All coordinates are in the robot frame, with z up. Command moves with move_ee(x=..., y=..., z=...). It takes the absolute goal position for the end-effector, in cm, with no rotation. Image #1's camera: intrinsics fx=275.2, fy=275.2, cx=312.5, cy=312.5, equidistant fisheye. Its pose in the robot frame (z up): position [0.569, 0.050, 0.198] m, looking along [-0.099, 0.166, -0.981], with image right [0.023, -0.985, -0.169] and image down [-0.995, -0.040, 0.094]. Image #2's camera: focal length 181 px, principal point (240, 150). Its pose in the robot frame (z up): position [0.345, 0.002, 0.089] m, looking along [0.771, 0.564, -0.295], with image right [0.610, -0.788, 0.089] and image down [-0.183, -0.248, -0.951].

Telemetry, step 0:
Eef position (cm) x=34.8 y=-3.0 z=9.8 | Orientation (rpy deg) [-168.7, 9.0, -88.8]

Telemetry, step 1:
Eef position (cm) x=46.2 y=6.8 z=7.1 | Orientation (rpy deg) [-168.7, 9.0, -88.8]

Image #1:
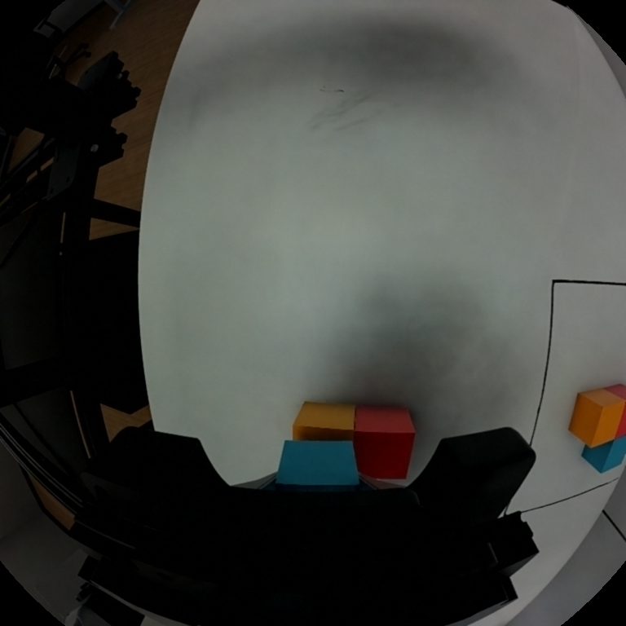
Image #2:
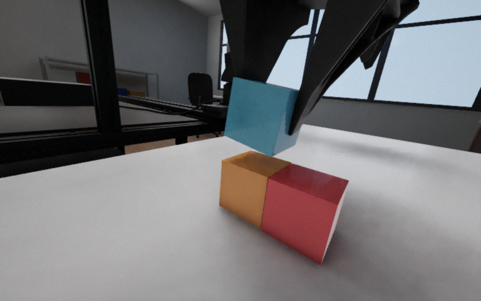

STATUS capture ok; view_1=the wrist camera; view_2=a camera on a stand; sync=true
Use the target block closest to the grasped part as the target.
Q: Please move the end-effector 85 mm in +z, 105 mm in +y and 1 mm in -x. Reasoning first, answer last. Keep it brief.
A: Now at x=46.2 y=6.8 z=7.1
Move by x=-0.1 y=10.5 z=8.5
x: 46.2 - 0.1 = 46.1
y: 6.8 + 10.5 = 17.3
z: 7.1 + 8.5 = 15.6
Final answer: move_ee(x=46.1, y=17.3, z=15.6)
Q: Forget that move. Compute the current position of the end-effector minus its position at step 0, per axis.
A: x=11.4 y=9.8 z=-2.7
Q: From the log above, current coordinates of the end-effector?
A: x=46.2 y=6.8 z=7.1
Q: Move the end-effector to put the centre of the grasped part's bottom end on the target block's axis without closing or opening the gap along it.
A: move_ee(x=46.2, y=6.8, z=7.1)
